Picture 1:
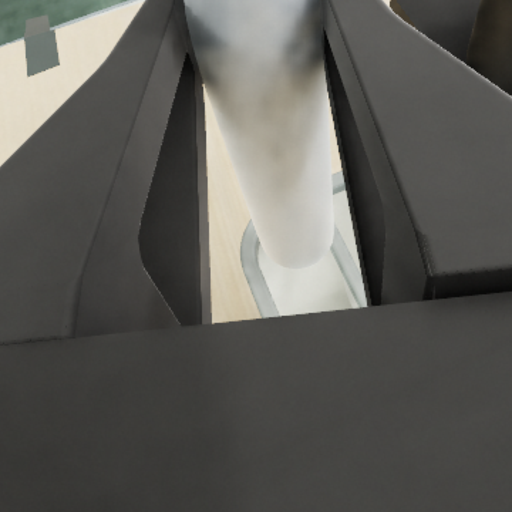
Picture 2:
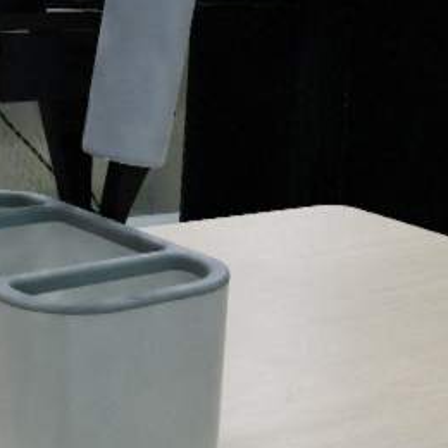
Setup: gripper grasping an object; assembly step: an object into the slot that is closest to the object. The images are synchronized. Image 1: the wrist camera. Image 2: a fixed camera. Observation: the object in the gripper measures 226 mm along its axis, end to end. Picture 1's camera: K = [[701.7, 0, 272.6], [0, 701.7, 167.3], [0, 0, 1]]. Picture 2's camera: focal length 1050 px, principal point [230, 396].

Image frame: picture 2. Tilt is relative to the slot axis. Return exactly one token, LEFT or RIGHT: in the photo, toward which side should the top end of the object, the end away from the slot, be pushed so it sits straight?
LEFT

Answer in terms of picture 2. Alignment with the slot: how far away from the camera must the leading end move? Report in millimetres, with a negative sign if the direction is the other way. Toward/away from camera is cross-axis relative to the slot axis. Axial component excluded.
0

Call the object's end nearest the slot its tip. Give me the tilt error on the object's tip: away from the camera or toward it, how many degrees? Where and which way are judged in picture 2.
Toward the camera, 4°

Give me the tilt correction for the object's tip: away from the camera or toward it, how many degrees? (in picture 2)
Away from the camera, 4°
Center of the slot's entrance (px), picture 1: [306, 280]
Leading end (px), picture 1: [296, 234]
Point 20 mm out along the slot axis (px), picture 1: [301, 256]
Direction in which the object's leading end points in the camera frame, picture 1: [0.09, 0.38, 0.92]
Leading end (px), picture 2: [122, 159]
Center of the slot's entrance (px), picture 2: [123, 277]
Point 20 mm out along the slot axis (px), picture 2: [123, 212]
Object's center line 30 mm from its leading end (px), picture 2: [141, 53]
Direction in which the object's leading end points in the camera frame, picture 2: [-0.21, 0.93, 0.30]
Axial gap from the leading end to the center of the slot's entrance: 36 mm
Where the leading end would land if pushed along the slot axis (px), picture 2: [121, 277]
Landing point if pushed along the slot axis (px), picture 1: [306, 278]

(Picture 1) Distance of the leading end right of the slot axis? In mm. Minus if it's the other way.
0

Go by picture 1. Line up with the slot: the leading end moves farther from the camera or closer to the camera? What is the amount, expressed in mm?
Closer, 1 mm
